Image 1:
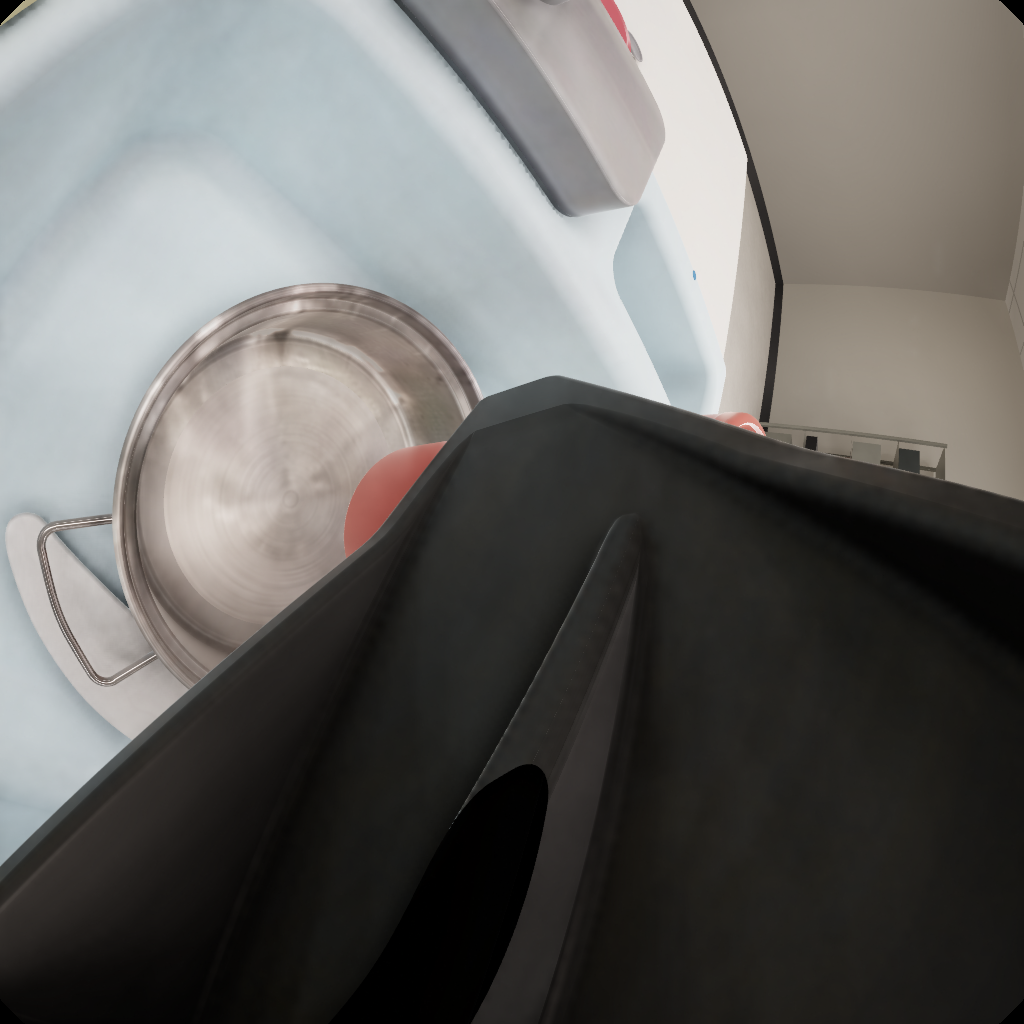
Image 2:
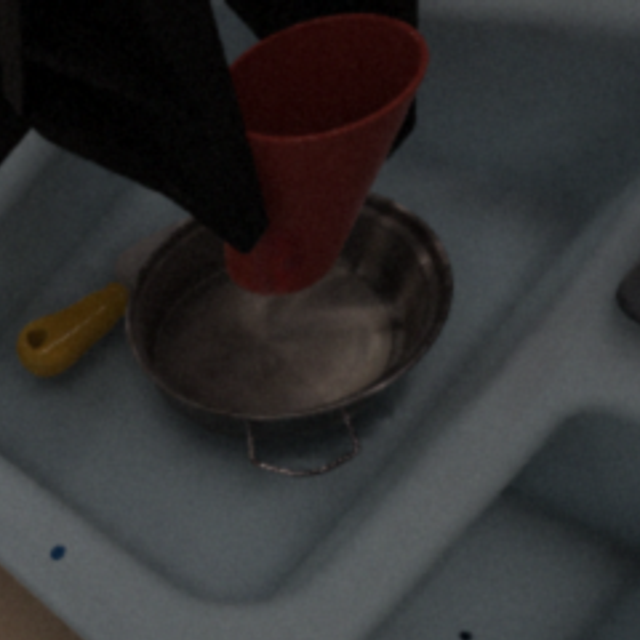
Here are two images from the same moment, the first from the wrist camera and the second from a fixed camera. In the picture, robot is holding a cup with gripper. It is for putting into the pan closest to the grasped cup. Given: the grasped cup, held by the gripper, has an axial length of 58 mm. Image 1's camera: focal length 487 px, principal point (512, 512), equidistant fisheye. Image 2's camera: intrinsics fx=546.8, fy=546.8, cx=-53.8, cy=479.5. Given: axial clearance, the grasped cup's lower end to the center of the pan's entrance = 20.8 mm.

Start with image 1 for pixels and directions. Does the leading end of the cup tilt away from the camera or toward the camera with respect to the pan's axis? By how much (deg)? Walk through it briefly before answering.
Leading end at (414, 529)
10 mm back along its center line: (449, 538)
If it were straight, that would be at (452, 539)
The difference has a component of 2.3 px toward the camera
At about 4.09 px/mm, that's 2.3 / 4.09 = 0.6 mm
Its tail end leans asin(0.6 / 10) = 3° that way, so its leading end points away from the camera
Final answer: 3° away
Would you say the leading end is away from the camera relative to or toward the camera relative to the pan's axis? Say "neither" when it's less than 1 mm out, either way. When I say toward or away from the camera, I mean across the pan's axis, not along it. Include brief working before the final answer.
Image 1: leading end at (414, 529), pan at (347, 518)
Image 2: leading end at (279, 258), pan at (270, 295)
Let g be the gap along the axis, d the offset away from image 1's camera, and s the offset downward in image 1
s ≈ -1.3 mm
In image 1 it looks 12.6 mm out along the axis: 0.55 g + 0.84 d + 0.01 s = 12.6
In image 2 it looks 11.3 mm out along the axis: 0.61 g - 0.77 d + 0.21 s = 11.3
Solving: g = 20.8 mm, d = 1.4 mm
Final answer: away
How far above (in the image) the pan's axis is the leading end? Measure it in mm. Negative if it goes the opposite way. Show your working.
Leading end at (414, 529), pan at (347, 518)
Gap along the axis ≈ 20.8 mm
Pushed straight in, it lands at (354, 513)
Its miss has a component of 5.9 px up in the image
Scale that way ≈ 4.62 px/mm
Offset = 5.9 / 4.62 = 1.3 mm
Final answer: 1.3
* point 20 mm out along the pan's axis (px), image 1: (404, 534)
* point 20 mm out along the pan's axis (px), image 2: (276, 255)
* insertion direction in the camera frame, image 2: [0.40, 0.35, 0.84]
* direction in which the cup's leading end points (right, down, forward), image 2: [0.37, 0.40, 0.84]
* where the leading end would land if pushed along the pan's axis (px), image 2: (272, 299)
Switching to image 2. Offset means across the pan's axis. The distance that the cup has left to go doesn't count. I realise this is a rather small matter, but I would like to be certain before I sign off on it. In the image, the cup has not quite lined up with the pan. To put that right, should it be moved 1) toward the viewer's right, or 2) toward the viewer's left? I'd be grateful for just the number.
2
